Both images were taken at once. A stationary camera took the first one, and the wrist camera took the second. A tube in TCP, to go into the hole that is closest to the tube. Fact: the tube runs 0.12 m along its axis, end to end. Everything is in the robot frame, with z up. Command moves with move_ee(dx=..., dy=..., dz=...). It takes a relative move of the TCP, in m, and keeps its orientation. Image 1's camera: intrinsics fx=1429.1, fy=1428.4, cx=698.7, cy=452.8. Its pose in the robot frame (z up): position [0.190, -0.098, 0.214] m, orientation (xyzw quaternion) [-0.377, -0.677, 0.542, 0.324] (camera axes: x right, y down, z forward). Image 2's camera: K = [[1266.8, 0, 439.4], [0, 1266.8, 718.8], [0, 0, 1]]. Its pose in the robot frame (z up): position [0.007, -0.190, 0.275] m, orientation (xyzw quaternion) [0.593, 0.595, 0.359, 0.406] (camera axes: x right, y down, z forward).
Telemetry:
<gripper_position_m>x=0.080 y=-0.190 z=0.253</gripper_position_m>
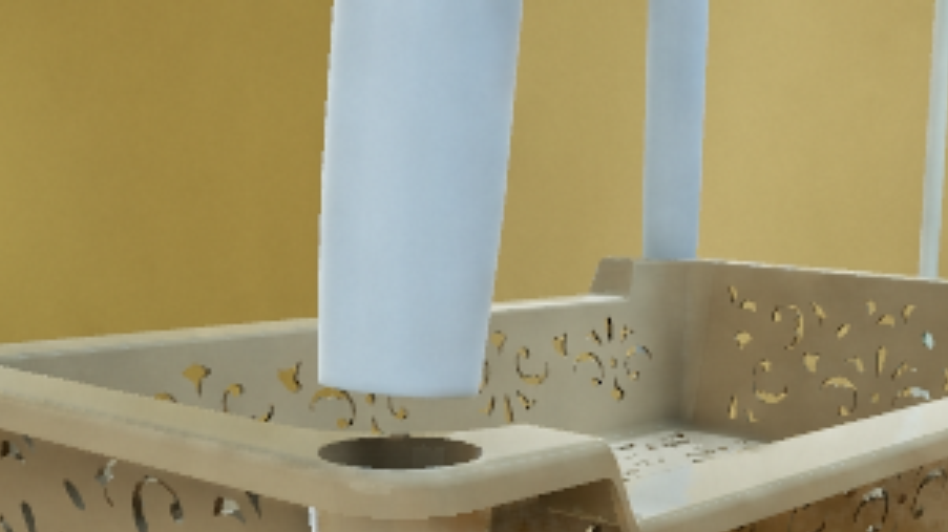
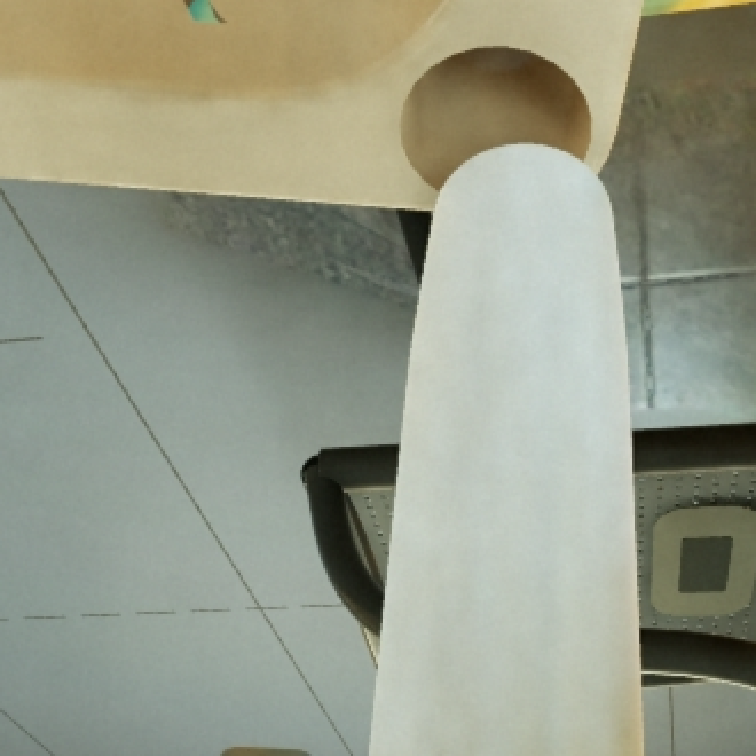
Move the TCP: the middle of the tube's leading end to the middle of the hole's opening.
move_ee(dx=-0.003, dy=-0.003, dz=-0.007)
